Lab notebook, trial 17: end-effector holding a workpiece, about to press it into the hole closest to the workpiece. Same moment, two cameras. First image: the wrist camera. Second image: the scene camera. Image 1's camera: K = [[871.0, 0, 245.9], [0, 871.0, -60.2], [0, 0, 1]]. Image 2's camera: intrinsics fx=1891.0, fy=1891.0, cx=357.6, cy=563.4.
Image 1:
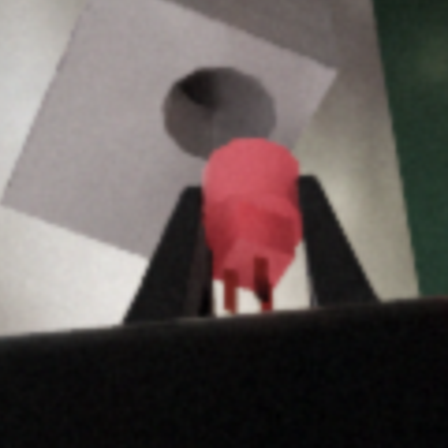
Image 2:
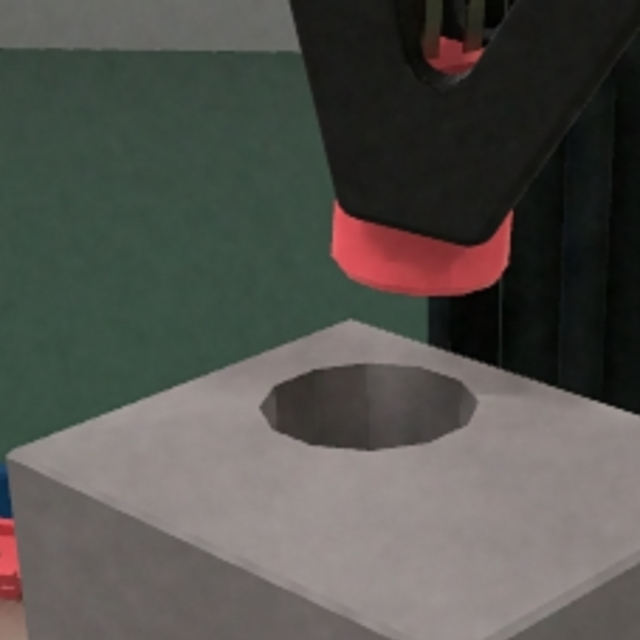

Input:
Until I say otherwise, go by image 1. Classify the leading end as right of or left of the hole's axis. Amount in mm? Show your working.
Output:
Leading end at (252, 172), hole at (219, 115)
Gap along the axis ≈ 12.4 mm
Pushed straight in, it lands at (253, 130)
Its miss has a component of 34.7 px right
Scale that way ≈ 5.24 px/mm
Offset = 34.7 / 5.24 = 6.6 mm
Final answer: Right, 6.6 mm
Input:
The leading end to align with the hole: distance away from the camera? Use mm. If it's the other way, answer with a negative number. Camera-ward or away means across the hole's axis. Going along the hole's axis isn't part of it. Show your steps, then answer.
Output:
Image 1: leading end at (252, 172), hole at (219, 115)
Image 2: leading end at (419, 268), hole at (368, 404)
Let g be the gap along the axis, d the offset away from image 1's camera, and s the offset to the right in image 1
s ≈ 6.6 mm
In image 1 it looks 9.4 mm out along the axis: 0.57 g + 0.82 d - 0.03 s = 9.4
In image 2 it looks 13.4 mm out along the axis: 0.92 g - 0.15 d + 0.37 s = 13.4
Solving: g = 12.4 mm, d = 3.1 mm
Final answer: -3.1
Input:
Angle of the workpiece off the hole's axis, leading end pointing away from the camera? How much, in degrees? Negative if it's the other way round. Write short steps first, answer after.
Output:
If it were straight, the workpiece would be seen about 38° from end-on
It's seen about 42° from end-on
Its tail end leans 42 - 38 = 4° away from the camera, so its leading end points toward the camera
Final answer: -4
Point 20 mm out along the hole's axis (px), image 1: (213, 184)
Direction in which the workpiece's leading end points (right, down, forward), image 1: [-0.01, -0.46, 0.89]
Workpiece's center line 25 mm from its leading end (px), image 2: (437, 13)
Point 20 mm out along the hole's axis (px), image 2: (365, 211)
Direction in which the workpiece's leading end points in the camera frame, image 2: [-0.05, 0.88, 0.47]
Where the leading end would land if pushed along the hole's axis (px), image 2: (419, 384)
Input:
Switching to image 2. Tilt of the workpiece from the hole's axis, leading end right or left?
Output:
Left
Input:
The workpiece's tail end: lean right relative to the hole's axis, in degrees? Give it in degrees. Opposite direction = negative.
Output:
4
